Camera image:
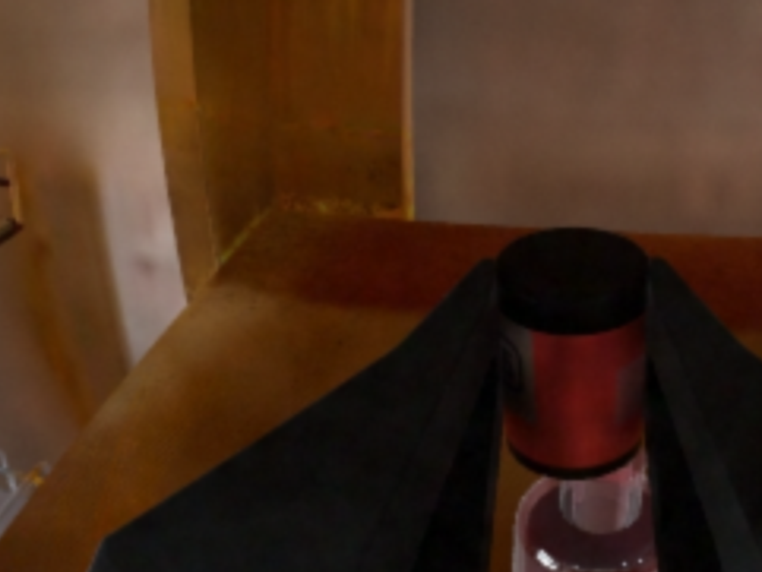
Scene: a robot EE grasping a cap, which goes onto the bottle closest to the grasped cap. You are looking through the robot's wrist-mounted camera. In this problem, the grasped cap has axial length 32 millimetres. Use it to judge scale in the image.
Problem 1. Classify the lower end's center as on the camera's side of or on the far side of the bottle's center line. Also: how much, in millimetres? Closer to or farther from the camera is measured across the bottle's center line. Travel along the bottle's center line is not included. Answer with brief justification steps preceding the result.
Lower end at (574, 433), bottle at (604, 455)
Gap along the axis ≈ 2.1 mm
Pushed straight on, it lands at (573, 443)
Its miss has a component of 9.3 px away from the camera
Scale that way ≈ 4.02 px/mm
Offset = 9.3 / 4.02 = 2.3 mm
Final answer: 2.3 mm to the far side
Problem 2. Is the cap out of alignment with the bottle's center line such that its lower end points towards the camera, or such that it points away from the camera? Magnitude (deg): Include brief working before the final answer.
If it were straight, the cap would be seen about 50° from end-on
It's seen about 49° from end-on
Its top leans 50 - 49 = 1° towards the camera, so its lower end points away from the camera
Final answer: 1° away
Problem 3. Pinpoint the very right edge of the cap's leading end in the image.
(643, 435)
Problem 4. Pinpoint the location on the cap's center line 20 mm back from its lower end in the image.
(573, 330)
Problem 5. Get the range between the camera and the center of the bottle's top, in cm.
12.8 cm
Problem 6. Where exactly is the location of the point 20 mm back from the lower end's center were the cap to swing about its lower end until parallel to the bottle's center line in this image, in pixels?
(580, 328)
